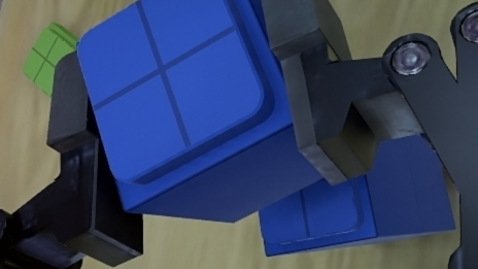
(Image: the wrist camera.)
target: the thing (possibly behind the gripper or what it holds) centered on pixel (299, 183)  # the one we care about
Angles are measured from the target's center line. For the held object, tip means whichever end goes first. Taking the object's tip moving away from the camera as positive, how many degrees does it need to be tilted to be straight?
-7°

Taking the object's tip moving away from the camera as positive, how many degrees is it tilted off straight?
7°

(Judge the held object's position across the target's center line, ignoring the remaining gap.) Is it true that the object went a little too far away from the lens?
No

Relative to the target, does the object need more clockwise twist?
Yes.

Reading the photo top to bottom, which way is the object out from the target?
Toward the top

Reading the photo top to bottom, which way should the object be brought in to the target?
Toward the bottom

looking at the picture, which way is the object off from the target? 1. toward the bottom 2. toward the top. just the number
2

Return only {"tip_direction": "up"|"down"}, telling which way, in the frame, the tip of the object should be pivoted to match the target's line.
{"tip_direction": "up"}

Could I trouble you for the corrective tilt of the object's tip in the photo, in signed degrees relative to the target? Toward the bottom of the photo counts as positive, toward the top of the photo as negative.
-5°

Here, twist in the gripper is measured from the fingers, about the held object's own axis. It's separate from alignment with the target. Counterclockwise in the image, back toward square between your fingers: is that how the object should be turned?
No
